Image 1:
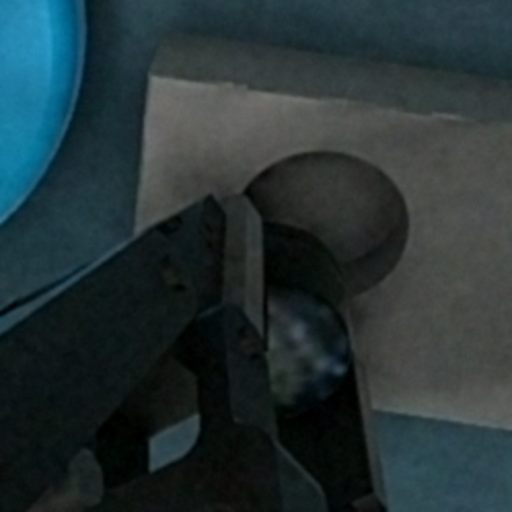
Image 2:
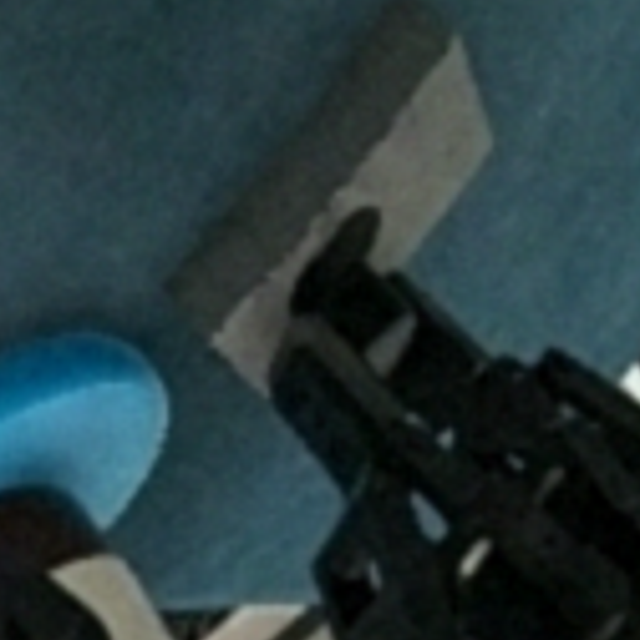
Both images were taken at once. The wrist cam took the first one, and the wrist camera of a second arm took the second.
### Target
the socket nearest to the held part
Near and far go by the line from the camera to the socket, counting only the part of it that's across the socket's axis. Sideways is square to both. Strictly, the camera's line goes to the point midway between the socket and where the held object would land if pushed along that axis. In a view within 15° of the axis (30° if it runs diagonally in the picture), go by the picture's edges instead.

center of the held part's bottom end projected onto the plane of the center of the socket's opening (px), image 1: (265, 282)

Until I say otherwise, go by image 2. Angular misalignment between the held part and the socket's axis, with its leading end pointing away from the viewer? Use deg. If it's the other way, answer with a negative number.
-1
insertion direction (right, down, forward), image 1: [0.08, -0.40, 0.91]

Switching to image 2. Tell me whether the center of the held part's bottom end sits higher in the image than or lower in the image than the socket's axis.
lower

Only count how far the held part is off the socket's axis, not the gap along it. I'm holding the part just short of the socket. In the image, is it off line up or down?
down
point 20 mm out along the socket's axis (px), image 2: (386, 323)
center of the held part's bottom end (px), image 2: (327, 310)

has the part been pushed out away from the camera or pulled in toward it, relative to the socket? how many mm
pushed out away from the camera, 13 mm
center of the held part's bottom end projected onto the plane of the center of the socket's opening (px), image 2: (323, 306)
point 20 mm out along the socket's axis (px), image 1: (318, 297)
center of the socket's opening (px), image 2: (335, 264)
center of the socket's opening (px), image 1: (318, 229)
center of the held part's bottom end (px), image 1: (264, 287)

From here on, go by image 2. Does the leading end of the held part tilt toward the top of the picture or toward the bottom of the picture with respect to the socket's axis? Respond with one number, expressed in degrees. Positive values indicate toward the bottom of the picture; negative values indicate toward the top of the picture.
2
